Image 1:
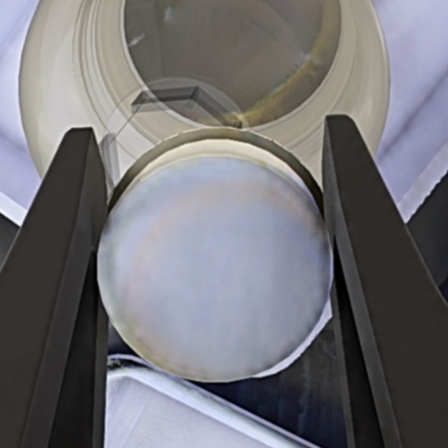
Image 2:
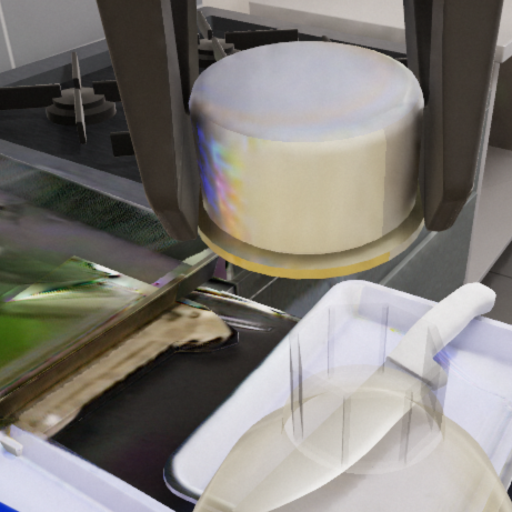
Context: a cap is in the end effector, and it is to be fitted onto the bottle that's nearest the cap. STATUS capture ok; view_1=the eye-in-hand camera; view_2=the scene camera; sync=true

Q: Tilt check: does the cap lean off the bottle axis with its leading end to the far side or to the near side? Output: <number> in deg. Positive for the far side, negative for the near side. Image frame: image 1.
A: +6
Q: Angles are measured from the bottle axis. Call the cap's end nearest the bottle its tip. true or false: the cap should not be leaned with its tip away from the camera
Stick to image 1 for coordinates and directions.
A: true
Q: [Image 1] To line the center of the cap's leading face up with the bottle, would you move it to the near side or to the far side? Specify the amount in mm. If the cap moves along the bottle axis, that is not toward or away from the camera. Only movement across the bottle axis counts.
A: Near side, 1.9 mm
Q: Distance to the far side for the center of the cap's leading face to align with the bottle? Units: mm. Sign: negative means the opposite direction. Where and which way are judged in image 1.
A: -1.9
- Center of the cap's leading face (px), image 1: (218, 241)
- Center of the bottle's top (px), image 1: (169, 174)
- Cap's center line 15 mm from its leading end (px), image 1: (215, 264)
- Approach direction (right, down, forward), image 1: [0.01, -0.18, 0.98]
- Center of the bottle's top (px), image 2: (368, 346)
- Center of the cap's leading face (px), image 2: (310, 207)
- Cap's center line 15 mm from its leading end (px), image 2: (307, 107)
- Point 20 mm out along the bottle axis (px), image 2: (374, 232)
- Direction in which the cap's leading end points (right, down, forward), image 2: [-0.01, 0.72, 0.70]
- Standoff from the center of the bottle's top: 21.3 mm
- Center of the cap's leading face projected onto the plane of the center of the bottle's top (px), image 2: (310, 328)
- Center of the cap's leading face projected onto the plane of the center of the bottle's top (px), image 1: (224, 201)
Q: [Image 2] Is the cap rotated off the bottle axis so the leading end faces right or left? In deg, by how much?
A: Right, 1 degree
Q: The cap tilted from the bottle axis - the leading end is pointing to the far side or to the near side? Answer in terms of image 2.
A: Far side
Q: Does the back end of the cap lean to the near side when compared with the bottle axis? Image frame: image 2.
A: Yes
